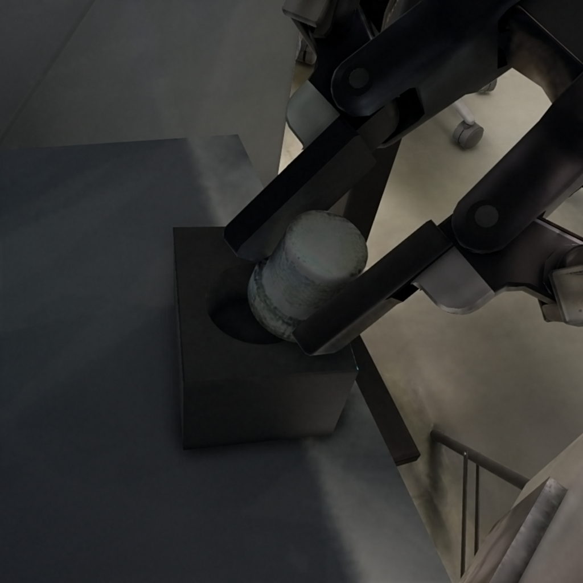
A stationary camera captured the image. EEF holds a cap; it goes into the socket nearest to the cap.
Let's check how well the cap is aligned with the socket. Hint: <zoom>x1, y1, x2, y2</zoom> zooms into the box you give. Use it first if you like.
<zoom>190, 160, 450, 420</zoom>
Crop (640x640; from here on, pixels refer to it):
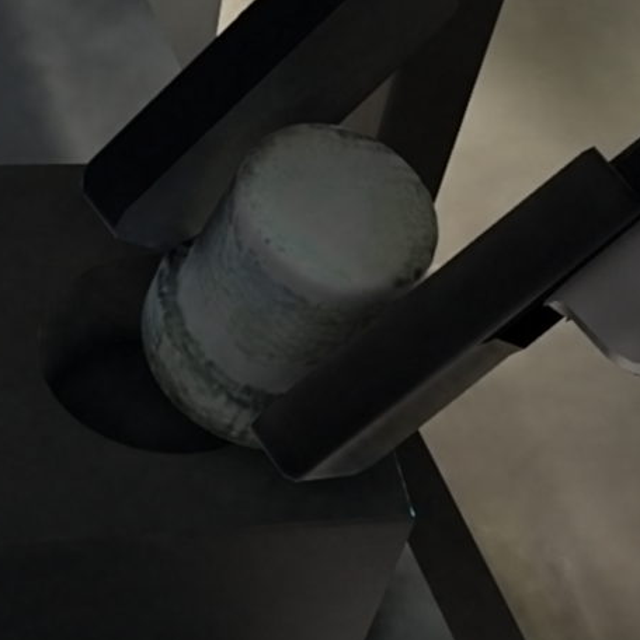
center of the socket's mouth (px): (168, 347)
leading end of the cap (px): (258, 343)
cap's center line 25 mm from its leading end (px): (344, 201)
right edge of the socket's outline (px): (296, 372)
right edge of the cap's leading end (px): (370, 377)
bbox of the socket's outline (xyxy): [37, 253, 296, 453]
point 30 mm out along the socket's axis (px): (202, 137)
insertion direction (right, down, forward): [-0.15, 0.66, 0.74]
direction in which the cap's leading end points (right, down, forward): [-0.30, 0.52, 0.80]
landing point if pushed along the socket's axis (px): (250, 374)
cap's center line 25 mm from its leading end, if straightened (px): (299, 166)
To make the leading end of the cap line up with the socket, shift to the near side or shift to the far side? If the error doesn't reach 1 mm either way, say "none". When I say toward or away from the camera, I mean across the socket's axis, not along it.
far side
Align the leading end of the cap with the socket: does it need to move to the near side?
no
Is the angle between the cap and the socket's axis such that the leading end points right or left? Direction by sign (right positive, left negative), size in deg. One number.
-10
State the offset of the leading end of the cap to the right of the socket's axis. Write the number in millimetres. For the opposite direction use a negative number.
+9
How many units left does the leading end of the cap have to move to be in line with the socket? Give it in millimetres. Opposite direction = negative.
+9
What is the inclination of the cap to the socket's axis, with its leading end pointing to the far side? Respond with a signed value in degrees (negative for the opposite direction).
+7
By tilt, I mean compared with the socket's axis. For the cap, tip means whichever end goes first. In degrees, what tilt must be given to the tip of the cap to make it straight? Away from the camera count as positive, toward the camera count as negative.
-7°
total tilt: 12°
